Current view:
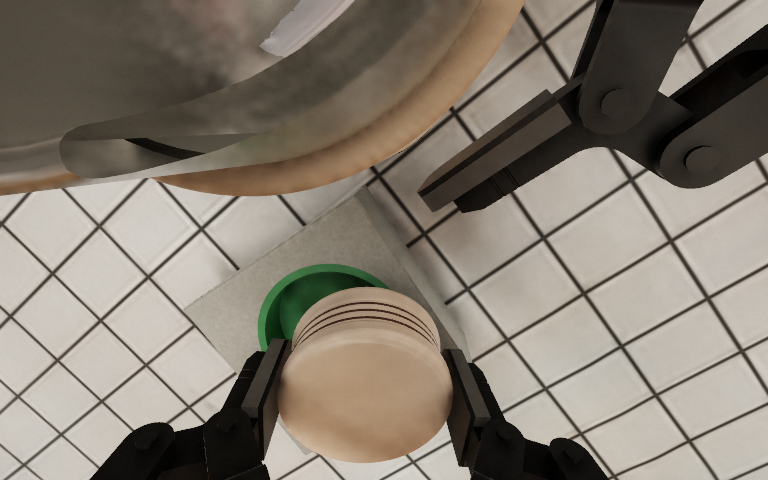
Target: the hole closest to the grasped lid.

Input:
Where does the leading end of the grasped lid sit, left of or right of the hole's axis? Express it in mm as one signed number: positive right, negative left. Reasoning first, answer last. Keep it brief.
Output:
Leading end at (366, 349), hole at (334, 338)
Gap along the axis ≈ 8.3 mm
Pushed straight in, it lands at (368, 339)
Its miss has a component of 33.5 px right
Scale that way ≈ 2.14 px/mm
Offset = 33.5 / 2.14 = 15.7 mm
Answer: 15.7
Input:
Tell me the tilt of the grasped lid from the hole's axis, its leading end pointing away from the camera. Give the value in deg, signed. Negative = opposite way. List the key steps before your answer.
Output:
Leading end at (366, 349)
30 mm back along its center line: (365, 406)
If it were straight, that would be at (355, 396)
The difference has a component of 6.7 px farther from the camera
At about 2.31 px/mm, that's 6.7 / 2.31 = 2.9 mm
Its back end leans asin(2.9 / 30) = 6° that way, so its leading end points closer to the camera
Answer: -6
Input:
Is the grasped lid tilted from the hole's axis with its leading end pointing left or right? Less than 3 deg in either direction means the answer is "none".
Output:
Left
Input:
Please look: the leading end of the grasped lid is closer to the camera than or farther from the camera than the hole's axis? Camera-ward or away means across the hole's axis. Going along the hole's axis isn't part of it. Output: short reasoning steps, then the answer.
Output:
Leading end at (366, 349), hole at (334, 338)
Gap along the axis ≈ 8.3 mm
Pushed straight in, it lands at (368, 339)
Its miss has a component of 9.5 px closer to the camera
Scale that way ≈ 1.89 px/mm
Offset = 9.5 / 1.89 = 5.0 mm
Answer: Closer
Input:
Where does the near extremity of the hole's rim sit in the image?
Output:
(353, 275)
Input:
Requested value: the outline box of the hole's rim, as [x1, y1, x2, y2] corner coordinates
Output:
[265, 271, 404, 398]
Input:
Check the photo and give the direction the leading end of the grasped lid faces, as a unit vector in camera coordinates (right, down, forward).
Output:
[-0.04, -0.39, 0.92]
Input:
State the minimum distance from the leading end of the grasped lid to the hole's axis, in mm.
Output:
16.4 mm
